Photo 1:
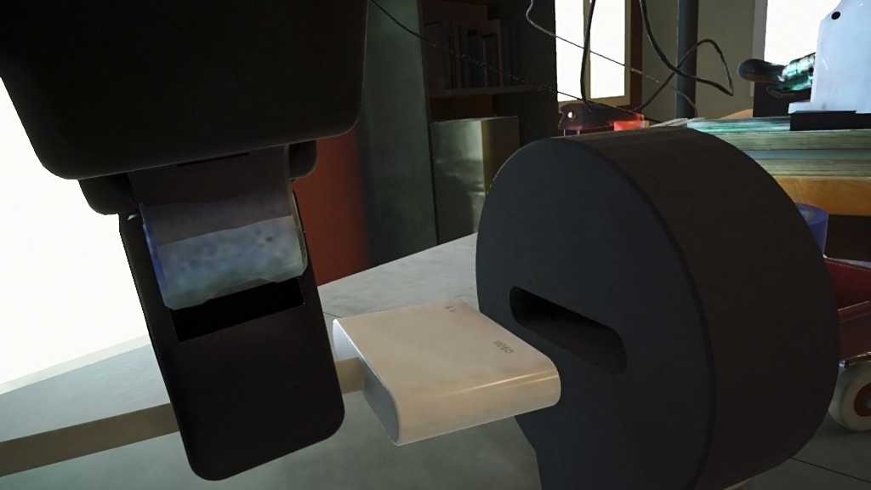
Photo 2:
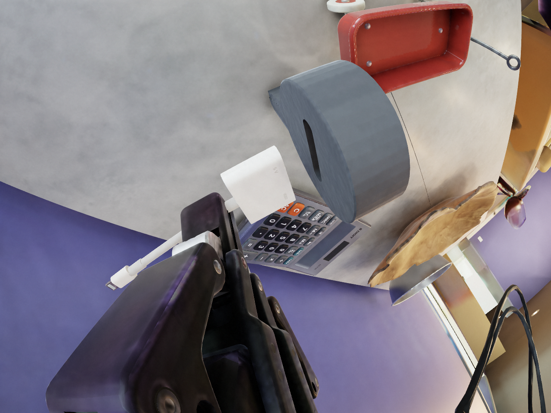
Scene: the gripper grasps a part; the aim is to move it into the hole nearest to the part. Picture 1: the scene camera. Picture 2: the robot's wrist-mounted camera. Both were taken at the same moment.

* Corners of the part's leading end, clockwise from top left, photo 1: (454, 294), (561, 364), (560, 413), (455, 330)
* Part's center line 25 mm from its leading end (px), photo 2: (238, 200)
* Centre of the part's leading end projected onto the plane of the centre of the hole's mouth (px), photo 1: (571, 326)
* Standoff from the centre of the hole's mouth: 15.9 mm
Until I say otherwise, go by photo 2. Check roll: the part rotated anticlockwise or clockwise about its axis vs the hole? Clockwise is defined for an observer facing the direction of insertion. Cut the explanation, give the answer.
Clockwise
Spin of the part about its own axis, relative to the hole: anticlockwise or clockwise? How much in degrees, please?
3° clockwise
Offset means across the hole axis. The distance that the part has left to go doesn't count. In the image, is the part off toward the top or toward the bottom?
Bottom
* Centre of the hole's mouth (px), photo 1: (559, 325)
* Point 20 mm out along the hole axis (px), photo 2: (274, 171)
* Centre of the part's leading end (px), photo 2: (285, 175)
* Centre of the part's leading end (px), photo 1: (499, 344)
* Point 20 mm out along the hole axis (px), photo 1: (468, 348)
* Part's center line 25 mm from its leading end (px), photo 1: (366, 371)
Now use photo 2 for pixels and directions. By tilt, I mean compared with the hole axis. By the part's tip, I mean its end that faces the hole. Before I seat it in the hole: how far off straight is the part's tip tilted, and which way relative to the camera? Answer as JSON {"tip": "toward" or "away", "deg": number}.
{"tip": "away", "deg": 2}
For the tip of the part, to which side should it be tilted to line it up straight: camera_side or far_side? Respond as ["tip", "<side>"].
["tip", "camera_side"]
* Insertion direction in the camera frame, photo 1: [0.92, -0.16, 0.37]
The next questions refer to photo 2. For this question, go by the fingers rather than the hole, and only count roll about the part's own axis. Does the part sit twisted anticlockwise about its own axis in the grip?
No
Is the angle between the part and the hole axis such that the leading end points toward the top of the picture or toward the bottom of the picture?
Up
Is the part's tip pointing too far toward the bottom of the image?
No
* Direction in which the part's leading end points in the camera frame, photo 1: [0.92, -0.11, 0.38]
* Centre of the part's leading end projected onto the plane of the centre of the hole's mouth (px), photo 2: (315, 161)
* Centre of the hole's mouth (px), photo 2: (313, 153)
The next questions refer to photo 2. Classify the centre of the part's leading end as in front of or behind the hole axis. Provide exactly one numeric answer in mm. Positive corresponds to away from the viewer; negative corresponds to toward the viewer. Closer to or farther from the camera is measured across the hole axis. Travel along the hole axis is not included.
+2.2
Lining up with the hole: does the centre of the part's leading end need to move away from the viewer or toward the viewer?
Toward
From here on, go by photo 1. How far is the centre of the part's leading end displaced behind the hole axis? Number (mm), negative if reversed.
-4.4
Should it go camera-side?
No.
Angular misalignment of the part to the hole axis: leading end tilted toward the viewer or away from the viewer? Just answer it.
Away
